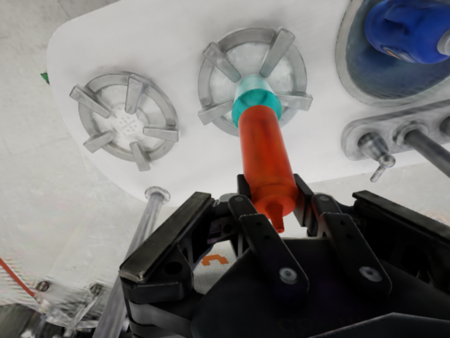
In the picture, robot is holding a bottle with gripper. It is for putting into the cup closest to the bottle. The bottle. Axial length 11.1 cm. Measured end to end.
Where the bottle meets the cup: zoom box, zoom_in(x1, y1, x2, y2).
zoom_in(130, 40, 340, 250)
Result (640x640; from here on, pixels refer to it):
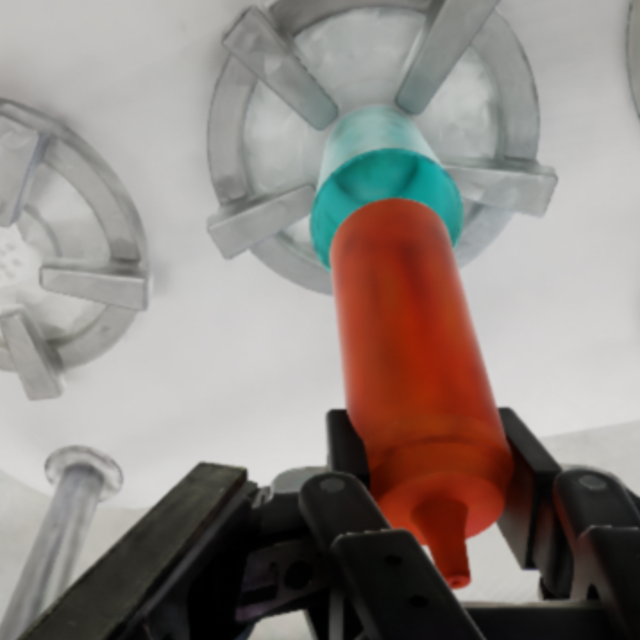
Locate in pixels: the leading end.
(388, 249)
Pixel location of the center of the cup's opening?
(385, 225)
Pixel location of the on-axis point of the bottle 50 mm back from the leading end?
(411, 362)
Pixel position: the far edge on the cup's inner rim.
(396, 289)
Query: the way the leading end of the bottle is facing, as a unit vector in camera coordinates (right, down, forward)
[-0.01, -0.71, 0.70]
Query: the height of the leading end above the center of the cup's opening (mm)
15.7 mm
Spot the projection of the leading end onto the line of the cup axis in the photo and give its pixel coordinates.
(389, 247)
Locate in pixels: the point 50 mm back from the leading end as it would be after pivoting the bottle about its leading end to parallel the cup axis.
(404, 340)
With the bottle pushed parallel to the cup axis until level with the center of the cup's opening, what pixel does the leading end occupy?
(385, 227)
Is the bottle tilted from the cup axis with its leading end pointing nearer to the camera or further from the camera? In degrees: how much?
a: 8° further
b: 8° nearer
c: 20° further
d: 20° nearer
b
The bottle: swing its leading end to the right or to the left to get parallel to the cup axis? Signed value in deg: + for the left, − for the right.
-1
